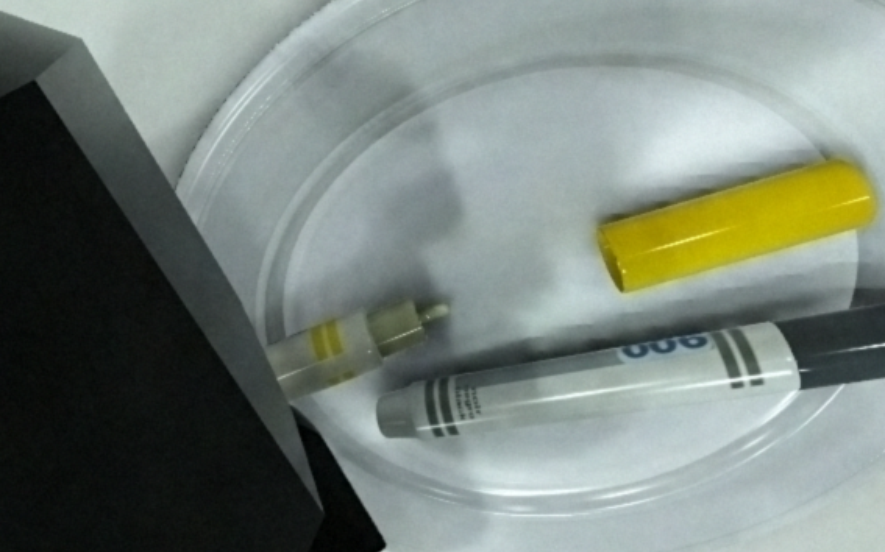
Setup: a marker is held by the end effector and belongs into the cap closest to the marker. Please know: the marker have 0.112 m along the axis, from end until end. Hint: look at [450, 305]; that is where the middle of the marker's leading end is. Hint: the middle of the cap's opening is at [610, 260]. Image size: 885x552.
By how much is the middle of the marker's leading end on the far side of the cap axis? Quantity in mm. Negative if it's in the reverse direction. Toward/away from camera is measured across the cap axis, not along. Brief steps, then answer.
Leading end at [450, 305], cap at [610, 260]
Gap along the axis ≈ 35.4 mm
Pushed straight in, it lands at [604, 261]
Its miss has a component of 6.1 px further from the camera
Scale that way ≈ 0.77 px/mm
Offset = 6.1 / 0.77 = 7.9 mm
Final answer: 7.9
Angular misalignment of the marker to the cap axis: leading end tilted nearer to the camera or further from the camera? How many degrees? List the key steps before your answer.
If it were straight, the marker would be seen about 96° from end-on
It's seen about 89° from end-on
Its back end leans 96 - 89 = 7° nearer to the camera, so its leading end points further from the camera
Final answer: Further, 7 degrees
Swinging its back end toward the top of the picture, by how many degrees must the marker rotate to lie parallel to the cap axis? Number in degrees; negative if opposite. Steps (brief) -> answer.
Leading end at [450, 305]
30 mm back along its center line: [331, 352]
If it were straight, that would be at [331, 339]
The difference has a component of 12.3 px toward the bottom of the picture
At about 4.32 px/mm, that's 12.3 / 4.32 = 2.8 mm
Its back end leans asin(2.8 / 30) = 5° that way, so its leading end points toward the top of the picture
Final answer: 5
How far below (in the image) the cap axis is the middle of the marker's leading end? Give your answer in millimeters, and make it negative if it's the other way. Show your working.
Leading end at [450, 305], cap at [610, 260]
Gap along the axis ≈ 35.4 mm
Pushed straight in, it lands at [604, 261]
Its miss has a component of 0.1 px toward the bottom of the picture
Scale that way ≈ 4.84 px/mm
Offset = 0.1 / 4.84 = 0.0 mm
Final answer: 0.0
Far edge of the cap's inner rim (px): [604, 261]
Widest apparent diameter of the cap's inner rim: 69 px
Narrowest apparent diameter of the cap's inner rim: 11 px
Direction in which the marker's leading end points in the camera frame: [0.92, -0.38, -0.05]
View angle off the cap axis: 81 degrees
